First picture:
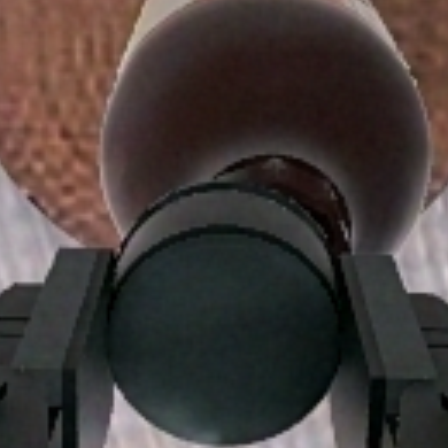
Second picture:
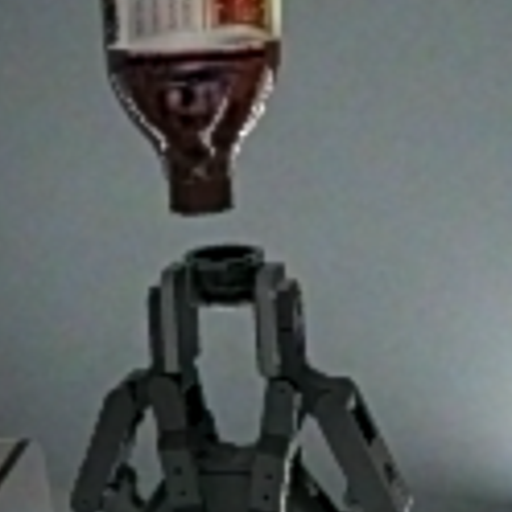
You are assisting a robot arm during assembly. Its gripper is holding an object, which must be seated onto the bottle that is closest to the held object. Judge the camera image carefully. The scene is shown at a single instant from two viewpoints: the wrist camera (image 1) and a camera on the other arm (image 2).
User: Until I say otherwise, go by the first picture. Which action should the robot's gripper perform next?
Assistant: Shift the object 7 mm right and 3 mm farther from the camera. Then push it straight on.
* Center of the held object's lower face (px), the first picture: (225, 287)
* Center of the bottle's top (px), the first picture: (272, 260)
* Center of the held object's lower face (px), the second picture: (223, 253)
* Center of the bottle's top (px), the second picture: (201, 209)
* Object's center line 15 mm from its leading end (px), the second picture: (226, 292)
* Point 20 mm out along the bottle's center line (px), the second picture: (205, 263)
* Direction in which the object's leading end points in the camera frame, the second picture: [-0.03, -0.97, -0.24]
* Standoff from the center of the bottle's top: 17 mm
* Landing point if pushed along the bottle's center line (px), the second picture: (220, 208)
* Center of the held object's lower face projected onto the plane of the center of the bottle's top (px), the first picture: (226, 244)
